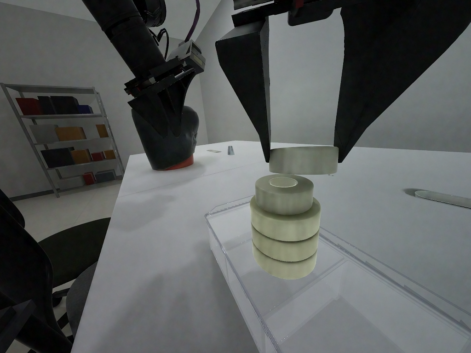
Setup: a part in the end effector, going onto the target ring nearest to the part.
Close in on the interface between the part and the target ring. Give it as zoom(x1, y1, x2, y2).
zoom(220, 60, 430, 270)
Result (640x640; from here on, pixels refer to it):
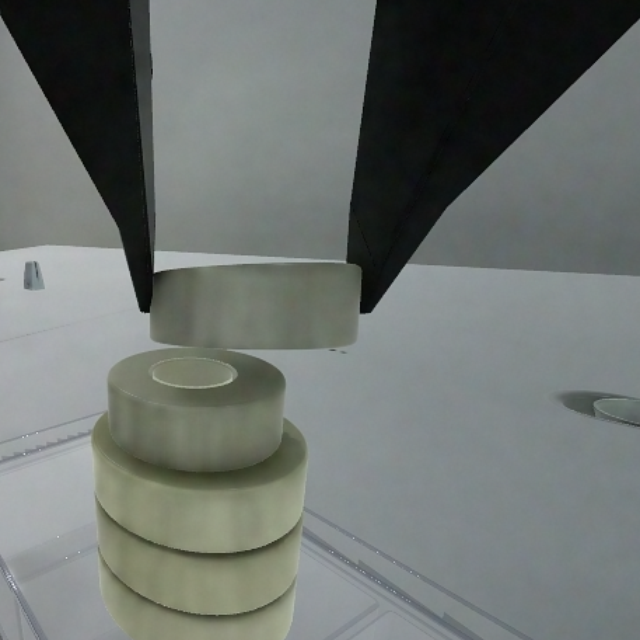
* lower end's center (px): [245, 341]
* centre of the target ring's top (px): [191, 371]
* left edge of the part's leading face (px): [150, 340]
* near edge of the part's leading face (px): [251, 351]
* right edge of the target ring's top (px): [286, 375]
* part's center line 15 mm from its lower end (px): [247, 281]
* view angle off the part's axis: 85 deg
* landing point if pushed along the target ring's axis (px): [243, 380]
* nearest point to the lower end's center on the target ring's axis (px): [192, 335]
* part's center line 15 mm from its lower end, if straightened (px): [248, 282]

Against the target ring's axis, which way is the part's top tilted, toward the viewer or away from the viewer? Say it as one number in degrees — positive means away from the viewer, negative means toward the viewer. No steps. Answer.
12

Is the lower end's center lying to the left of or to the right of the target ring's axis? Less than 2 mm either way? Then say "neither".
right

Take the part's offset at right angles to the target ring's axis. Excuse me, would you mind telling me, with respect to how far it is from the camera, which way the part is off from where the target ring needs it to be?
Too near the camera

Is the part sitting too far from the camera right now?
No
